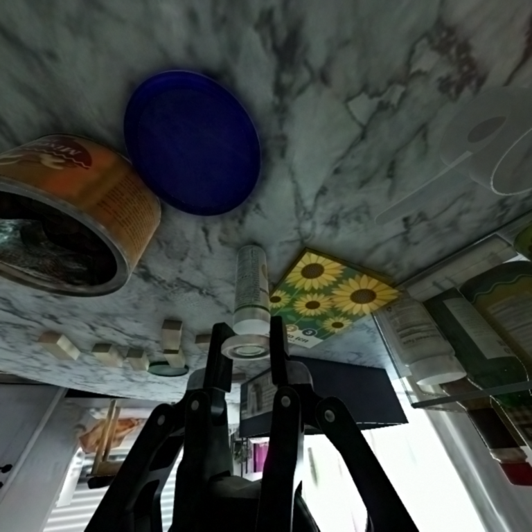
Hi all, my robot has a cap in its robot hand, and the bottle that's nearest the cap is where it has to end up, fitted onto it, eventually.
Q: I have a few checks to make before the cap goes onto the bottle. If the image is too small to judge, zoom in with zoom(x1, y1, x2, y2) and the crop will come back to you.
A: zoom(200, 260, 310, 370)
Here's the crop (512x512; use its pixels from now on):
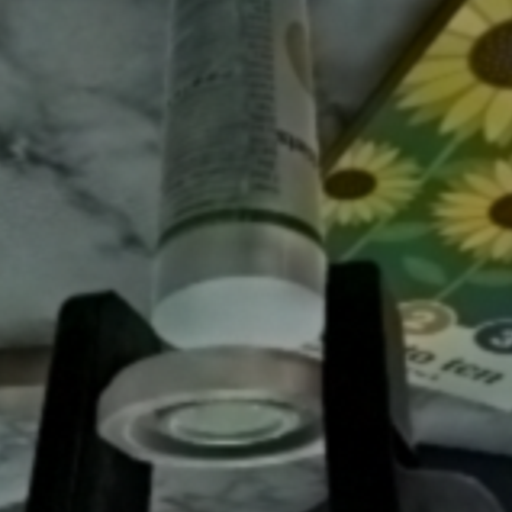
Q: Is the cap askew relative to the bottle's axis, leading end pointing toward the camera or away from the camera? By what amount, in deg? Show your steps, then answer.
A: If it were straight, the cap would be seen about 68° from end-on
It's seen about 71° from end-on
Its rear end leans 71 - 68 = 3° away from the camera, so its leading end points toward the camera
Answer: Toward, 3°
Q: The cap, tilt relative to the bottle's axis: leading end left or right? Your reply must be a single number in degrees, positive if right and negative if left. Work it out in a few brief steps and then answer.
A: Leading end at (228, 388)
10 mm back along its center line: (227, 467)
If it were straight, that would be at (227, 465)
The difference has a component of 0.5 px left
At about 7.84 px/mm, that's 0.5 / 7.84 = 0.1 mm
Its rear end leans asin(0.1 / 10) = 1° that way, so its leading end points right
Answer: 1
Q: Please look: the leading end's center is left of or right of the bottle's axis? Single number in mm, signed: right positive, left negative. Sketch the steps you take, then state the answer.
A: Leading end at (228, 388), bottle at (240, 320)
Gap along the axis ≈ 18.4 mm
Pushed straight on, it lands at (229, 265)
Its miss has a component of 11.7 px left
Scale that way ≈ 6.44 px/mm
Offset = 11.7 / 6.44 = 1.8 mm
Answer: -1.8
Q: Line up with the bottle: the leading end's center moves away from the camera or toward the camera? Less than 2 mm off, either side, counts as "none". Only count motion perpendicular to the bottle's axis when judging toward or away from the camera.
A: Away
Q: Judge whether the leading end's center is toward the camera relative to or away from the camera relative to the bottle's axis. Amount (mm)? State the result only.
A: Toward, 17.8 mm
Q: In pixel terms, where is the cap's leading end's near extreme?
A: (227, 343)
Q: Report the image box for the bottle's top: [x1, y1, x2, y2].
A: [150, 276, 330, 358]
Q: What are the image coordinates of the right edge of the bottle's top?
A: (330, 318)
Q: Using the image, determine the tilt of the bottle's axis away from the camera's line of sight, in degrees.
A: 64°
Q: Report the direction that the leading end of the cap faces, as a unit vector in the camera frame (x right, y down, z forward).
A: [-0.04, -0.77, 0.64]
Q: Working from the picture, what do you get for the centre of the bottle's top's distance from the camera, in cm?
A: 15.9 cm
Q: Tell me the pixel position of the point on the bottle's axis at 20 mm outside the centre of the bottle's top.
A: (241, 447)
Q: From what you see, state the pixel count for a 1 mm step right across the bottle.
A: 6.2
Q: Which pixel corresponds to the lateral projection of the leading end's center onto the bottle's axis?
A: (241, 436)
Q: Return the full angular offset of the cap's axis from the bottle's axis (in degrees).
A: 4°
